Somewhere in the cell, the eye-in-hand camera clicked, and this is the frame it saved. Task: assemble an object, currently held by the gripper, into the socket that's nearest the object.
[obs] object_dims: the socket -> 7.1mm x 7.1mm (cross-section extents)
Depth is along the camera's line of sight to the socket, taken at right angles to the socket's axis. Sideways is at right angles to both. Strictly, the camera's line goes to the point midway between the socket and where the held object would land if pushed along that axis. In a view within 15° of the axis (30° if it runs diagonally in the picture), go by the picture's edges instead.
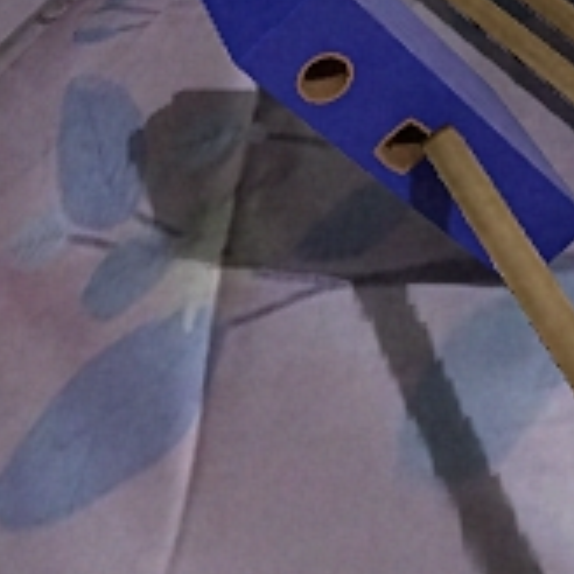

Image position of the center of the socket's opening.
(406, 146)

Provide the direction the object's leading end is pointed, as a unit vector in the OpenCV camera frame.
[-0.36, -0.47, 0.81]

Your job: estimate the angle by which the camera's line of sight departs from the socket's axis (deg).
44

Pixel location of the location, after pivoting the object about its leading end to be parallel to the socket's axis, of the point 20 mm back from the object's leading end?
(497, 222)

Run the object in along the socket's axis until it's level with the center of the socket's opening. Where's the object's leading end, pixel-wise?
(434, 130)

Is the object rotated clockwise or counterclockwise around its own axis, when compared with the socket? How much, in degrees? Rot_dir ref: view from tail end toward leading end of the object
Can't tell exactly from this view: probably between 17° clockwise and 13° counterclockwise. I'd look again from closer, or from another side.

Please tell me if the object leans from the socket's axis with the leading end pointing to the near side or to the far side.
far side

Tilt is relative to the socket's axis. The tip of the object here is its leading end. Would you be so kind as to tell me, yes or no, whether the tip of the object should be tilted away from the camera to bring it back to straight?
No

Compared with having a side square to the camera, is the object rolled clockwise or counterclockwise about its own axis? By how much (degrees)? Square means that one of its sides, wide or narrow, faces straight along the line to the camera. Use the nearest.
Hard to tell from this view: somewhere between 20° clockwise and 10° counterclockwise. I'd look again from closer, or from another side.

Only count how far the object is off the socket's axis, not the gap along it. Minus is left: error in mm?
4.9 mm

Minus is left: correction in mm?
-4.9 mm
